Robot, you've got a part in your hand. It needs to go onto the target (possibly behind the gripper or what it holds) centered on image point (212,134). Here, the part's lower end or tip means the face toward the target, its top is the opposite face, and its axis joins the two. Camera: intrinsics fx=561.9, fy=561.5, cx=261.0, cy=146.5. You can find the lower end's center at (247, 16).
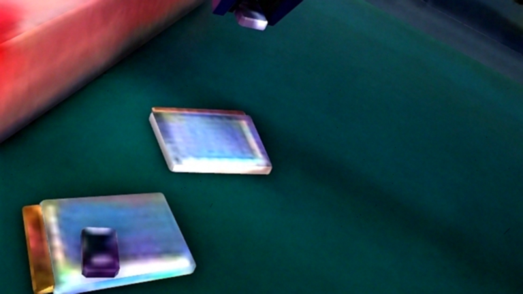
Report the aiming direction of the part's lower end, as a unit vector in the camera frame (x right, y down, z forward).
[-0.36, 0.72, 0.59]
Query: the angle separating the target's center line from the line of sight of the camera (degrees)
53 degrees
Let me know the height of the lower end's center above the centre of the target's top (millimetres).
43.7 mm
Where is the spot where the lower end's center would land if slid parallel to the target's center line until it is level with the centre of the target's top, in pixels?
(204, 124)
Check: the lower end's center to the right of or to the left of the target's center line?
Left
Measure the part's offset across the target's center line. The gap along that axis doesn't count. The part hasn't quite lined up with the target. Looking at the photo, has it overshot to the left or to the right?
It has overshot to the left.
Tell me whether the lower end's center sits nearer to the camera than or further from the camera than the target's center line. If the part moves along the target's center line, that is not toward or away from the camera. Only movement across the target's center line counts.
Further
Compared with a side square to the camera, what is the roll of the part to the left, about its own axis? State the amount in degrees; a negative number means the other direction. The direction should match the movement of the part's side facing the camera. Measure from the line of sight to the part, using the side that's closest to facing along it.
-24
